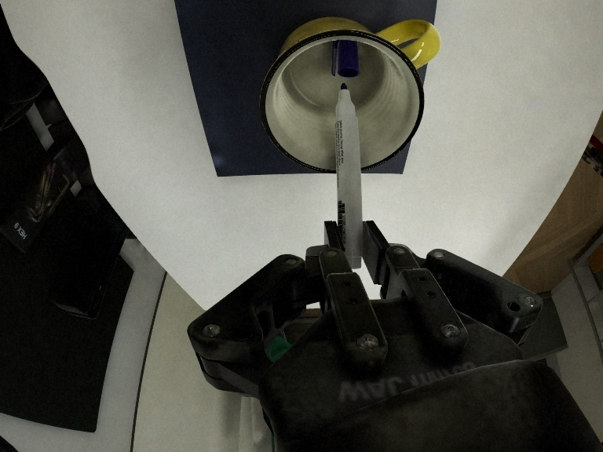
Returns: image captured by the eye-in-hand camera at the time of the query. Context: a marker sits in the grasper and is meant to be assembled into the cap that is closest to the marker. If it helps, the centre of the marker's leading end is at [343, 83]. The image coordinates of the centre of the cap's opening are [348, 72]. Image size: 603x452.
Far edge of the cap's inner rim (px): [348, 77]
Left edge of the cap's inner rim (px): [339, 72]
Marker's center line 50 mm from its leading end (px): [347, 150]
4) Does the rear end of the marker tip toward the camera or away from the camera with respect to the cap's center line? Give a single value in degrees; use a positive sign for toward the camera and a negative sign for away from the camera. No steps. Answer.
+7
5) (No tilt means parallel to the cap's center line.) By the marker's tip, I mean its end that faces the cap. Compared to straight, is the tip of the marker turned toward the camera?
No
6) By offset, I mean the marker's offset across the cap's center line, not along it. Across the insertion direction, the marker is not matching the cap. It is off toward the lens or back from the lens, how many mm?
Toward the lens, 3 mm.
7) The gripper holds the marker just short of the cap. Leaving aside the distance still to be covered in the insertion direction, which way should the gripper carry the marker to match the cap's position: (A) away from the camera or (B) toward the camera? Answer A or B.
A
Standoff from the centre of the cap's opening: 10 mm
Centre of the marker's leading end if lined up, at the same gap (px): [348, 85]
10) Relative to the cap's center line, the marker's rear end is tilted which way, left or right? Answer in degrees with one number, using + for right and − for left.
+3
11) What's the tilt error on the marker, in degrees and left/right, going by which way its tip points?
3° left
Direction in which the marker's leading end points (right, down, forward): [0.00, -1.00, 0.09]
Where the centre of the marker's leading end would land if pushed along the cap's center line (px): [343, 70]
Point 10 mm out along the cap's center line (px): [348, 85]
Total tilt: 8°
